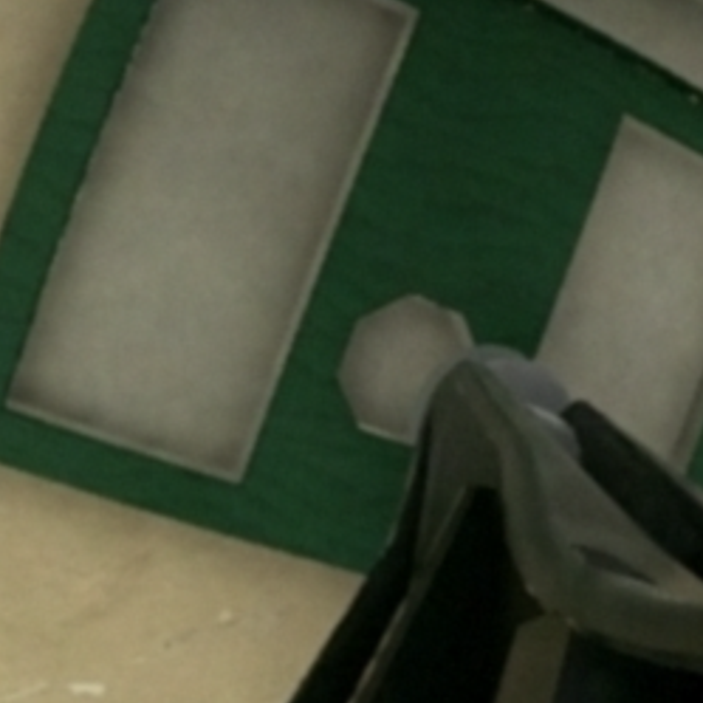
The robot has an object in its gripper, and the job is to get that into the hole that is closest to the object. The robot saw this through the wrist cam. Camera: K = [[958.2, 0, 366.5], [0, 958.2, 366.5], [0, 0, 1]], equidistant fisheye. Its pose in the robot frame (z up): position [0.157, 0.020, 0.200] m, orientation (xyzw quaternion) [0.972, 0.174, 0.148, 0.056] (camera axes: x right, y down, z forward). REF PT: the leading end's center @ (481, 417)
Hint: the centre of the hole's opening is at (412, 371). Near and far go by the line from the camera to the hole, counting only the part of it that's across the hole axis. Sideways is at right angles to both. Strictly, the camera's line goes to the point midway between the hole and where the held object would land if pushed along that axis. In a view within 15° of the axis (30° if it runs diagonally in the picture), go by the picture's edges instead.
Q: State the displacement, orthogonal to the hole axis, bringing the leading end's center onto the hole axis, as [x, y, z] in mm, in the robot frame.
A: [-3.4, 1.9, 0.0]
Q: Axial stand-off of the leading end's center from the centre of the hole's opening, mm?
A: 30.8 mm
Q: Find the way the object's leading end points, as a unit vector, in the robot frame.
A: [0.04, 0.08, -1.00]
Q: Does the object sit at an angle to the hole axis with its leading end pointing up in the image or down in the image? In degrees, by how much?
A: 5° up
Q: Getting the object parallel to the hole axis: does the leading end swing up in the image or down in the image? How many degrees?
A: 5° down
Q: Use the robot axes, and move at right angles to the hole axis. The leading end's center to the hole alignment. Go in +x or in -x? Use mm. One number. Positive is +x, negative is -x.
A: -3.4
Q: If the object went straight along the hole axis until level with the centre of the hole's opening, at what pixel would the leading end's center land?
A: (424, 385)
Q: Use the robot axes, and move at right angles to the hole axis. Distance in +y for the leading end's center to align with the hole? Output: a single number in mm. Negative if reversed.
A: +1.9
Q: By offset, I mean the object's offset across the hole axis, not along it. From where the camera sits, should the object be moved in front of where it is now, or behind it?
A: in front
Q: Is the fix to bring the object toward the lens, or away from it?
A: Toward the lens, 3.7 mm.
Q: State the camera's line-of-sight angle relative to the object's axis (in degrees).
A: 24
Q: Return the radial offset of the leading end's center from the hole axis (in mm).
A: 3.9
